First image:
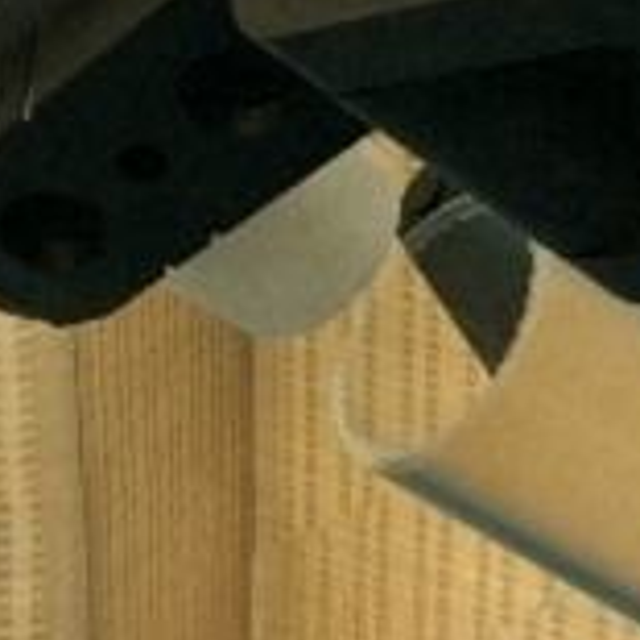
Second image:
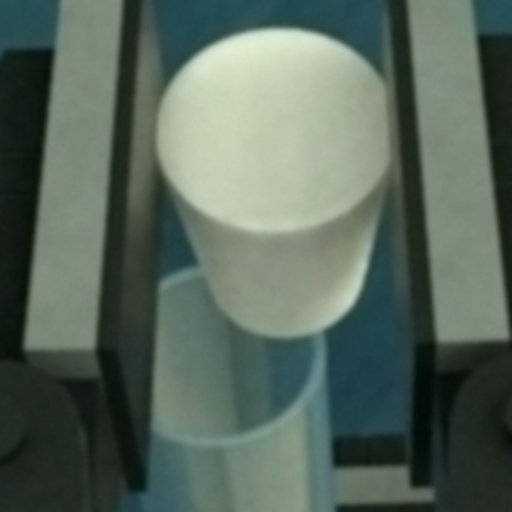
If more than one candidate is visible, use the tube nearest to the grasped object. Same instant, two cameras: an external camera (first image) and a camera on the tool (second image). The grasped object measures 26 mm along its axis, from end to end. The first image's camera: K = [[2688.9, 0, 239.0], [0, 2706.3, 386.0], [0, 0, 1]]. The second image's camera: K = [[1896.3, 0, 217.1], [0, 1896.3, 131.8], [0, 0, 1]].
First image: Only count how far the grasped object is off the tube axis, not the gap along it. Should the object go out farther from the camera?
No

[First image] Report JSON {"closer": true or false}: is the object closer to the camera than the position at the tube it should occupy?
{"closer": false}

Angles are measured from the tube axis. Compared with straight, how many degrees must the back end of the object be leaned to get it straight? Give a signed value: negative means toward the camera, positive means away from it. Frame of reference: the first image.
+4°

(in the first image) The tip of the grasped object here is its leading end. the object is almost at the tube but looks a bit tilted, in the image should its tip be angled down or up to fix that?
its tip should be angled up.

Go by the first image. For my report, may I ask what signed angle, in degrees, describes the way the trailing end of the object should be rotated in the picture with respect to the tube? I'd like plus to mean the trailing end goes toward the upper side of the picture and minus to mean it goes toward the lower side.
-6°
